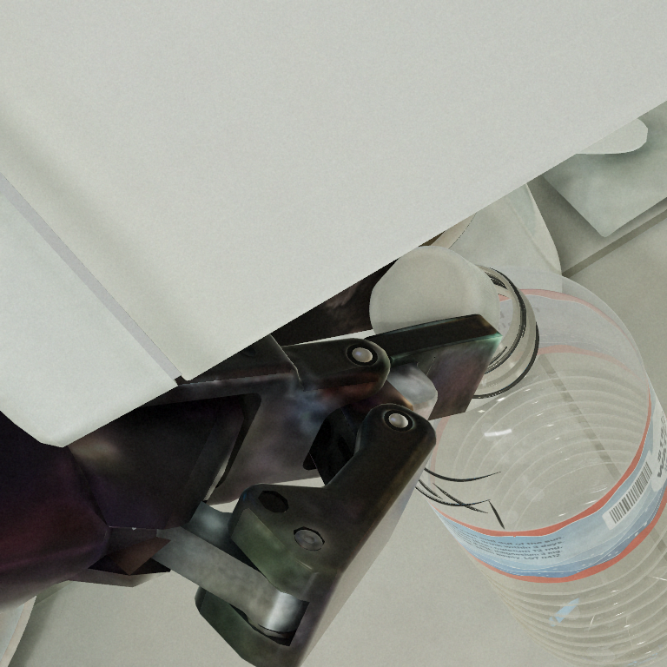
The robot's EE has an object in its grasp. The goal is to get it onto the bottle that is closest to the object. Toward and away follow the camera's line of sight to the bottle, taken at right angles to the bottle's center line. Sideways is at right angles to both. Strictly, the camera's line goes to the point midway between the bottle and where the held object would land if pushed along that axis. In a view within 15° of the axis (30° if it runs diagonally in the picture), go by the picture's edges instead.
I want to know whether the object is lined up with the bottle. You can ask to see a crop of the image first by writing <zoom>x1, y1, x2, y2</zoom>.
<zoom>320, 180, 540, 400</zoom>
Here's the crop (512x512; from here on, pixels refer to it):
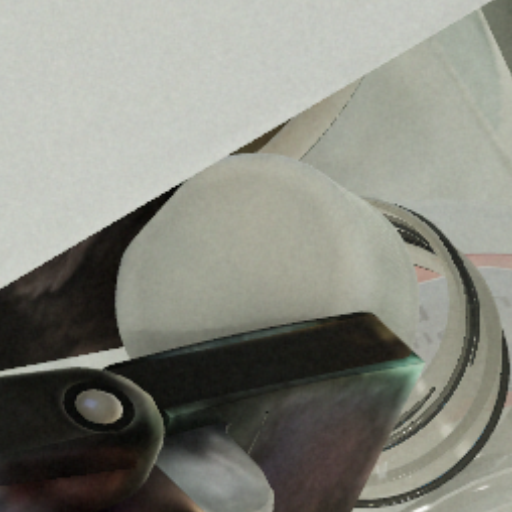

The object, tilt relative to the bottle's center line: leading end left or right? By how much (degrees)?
11° right

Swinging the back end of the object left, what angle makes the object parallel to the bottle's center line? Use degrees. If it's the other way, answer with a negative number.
-11

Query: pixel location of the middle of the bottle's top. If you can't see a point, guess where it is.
(333, 311)

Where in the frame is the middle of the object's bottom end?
(291, 319)

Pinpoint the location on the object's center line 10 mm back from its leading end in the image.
(248, 289)

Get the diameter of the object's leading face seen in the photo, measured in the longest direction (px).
278

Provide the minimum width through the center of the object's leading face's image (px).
244

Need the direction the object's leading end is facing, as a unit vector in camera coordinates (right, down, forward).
[0.42, 0.27, 0.87]

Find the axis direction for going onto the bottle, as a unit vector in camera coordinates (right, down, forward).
[0.27, 0.38, 0.88]

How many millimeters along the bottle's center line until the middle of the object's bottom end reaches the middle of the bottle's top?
3 mm

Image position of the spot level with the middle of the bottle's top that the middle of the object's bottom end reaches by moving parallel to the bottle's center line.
(298, 331)
